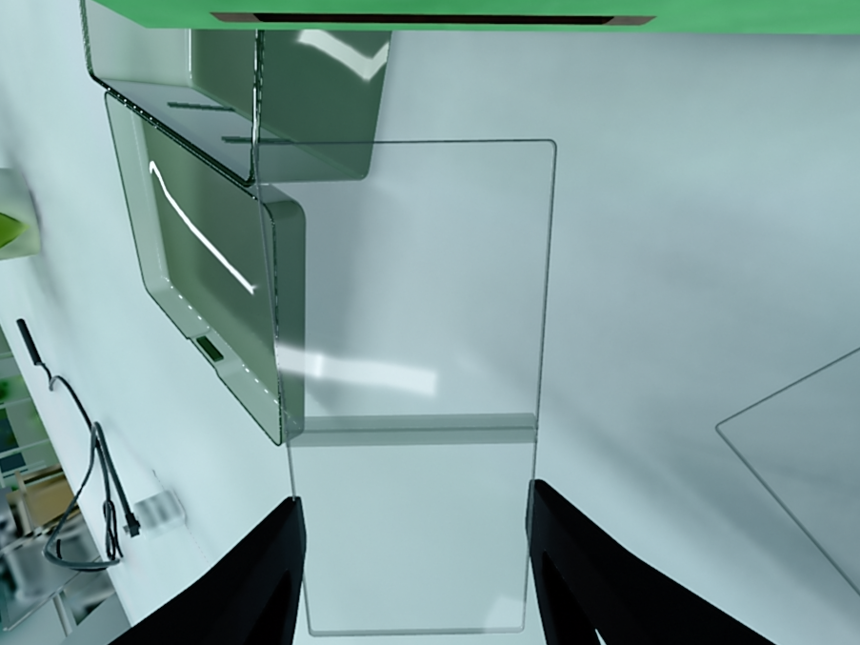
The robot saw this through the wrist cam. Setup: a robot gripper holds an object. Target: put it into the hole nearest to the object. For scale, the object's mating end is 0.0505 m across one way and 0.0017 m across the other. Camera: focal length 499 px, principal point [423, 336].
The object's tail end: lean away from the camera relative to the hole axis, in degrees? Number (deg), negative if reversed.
0
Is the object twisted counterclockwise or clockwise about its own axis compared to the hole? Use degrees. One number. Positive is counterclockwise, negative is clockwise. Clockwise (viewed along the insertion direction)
+1
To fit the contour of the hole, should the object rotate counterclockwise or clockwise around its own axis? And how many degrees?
Clockwise, 1 deg
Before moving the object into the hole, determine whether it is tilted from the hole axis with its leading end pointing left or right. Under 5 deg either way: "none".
none
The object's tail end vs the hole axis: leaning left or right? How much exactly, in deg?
Right, 1 deg
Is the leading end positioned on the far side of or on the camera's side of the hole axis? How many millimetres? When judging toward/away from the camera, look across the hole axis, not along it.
Far side, 2.1 mm
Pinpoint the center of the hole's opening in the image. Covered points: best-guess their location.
[434, 19]
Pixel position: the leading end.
[405, 140]
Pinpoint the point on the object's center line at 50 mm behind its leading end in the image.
[411, 411]
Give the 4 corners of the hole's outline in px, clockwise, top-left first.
[253, 13], [615, 16], [604, 24], [262, 21]
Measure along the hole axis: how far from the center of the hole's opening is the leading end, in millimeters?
17.0 mm
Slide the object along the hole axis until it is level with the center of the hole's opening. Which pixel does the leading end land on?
[403, 22]
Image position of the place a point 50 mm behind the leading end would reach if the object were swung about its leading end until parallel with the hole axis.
[407, 411]
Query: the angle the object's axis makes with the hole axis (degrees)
1 deg
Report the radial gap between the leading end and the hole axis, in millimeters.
5.1 mm
